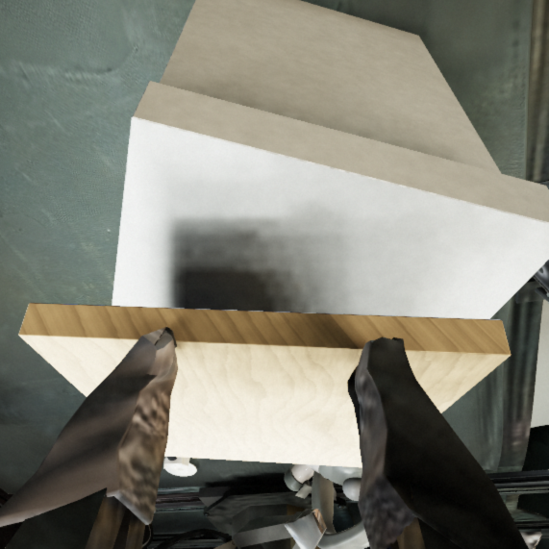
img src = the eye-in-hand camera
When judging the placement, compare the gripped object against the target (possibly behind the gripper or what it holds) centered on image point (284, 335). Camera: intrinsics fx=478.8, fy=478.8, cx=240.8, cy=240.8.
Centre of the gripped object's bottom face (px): x=260, y=400
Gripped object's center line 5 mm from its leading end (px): x=259, y=418
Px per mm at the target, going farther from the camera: 1.8
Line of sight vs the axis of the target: 53°
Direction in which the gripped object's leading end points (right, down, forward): [0.06, -0.83, 0.55]
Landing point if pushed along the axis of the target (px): x=262, y=332
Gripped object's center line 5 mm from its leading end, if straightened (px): x=259, y=416
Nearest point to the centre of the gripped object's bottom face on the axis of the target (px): x=285, y=403
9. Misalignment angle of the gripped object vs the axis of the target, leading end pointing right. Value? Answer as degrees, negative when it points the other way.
+1
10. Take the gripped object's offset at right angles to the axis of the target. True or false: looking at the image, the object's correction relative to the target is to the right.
True
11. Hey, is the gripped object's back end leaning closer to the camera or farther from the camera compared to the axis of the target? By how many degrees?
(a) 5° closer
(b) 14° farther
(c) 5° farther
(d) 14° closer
b
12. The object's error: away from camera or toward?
Toward the camera.
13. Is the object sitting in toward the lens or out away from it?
in
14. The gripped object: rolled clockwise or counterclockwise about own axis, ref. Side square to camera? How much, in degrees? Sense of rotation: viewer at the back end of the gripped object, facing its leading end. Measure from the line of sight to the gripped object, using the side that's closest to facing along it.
Counterclockwise, 1°
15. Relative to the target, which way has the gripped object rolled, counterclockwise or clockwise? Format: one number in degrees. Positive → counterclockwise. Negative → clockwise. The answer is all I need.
+16
